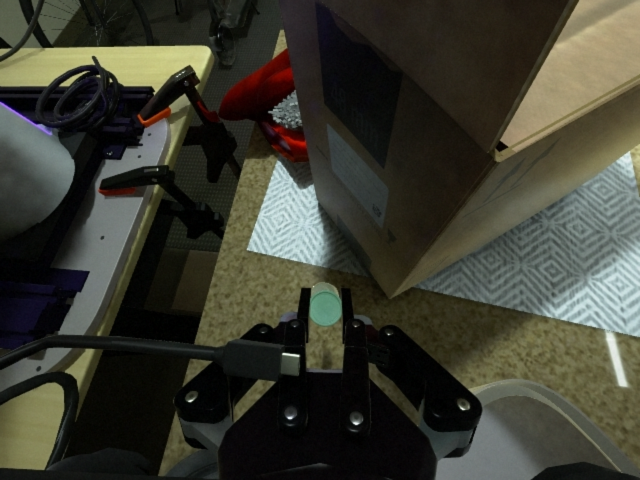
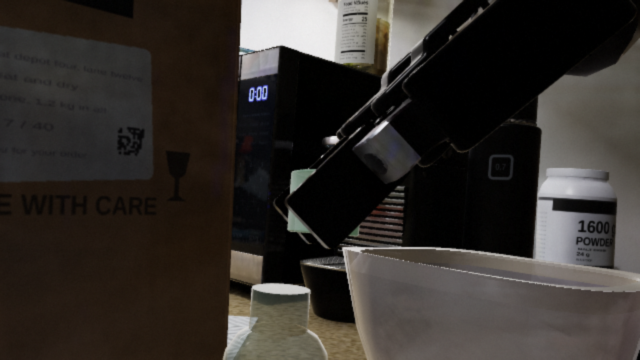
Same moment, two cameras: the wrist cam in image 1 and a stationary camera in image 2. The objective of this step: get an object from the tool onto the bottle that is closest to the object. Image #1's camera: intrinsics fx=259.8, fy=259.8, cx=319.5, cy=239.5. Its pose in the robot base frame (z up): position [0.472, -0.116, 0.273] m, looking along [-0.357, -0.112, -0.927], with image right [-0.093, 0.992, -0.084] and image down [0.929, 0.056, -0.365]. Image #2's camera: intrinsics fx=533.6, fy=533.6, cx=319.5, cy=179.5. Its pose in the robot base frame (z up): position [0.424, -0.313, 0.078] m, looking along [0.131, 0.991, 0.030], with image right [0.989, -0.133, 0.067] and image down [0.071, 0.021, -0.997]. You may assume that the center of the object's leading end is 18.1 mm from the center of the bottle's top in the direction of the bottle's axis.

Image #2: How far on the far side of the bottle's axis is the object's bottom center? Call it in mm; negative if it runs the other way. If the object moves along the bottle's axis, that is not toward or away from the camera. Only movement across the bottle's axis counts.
7.9
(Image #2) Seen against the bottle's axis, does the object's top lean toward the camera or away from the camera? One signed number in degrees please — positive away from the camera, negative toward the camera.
5
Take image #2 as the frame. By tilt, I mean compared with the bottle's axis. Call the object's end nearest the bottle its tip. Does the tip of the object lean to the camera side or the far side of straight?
It leans to the camera side, by 5°.
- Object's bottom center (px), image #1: (325, 310)
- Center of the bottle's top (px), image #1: (320, 296)
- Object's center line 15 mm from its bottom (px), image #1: (325, 308)
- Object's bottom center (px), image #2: (322, 233)
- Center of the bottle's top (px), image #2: (281, 288)
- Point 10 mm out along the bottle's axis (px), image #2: (283, 257)
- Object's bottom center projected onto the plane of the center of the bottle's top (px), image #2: (319, 286)
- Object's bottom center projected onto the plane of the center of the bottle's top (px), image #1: (326, 312)
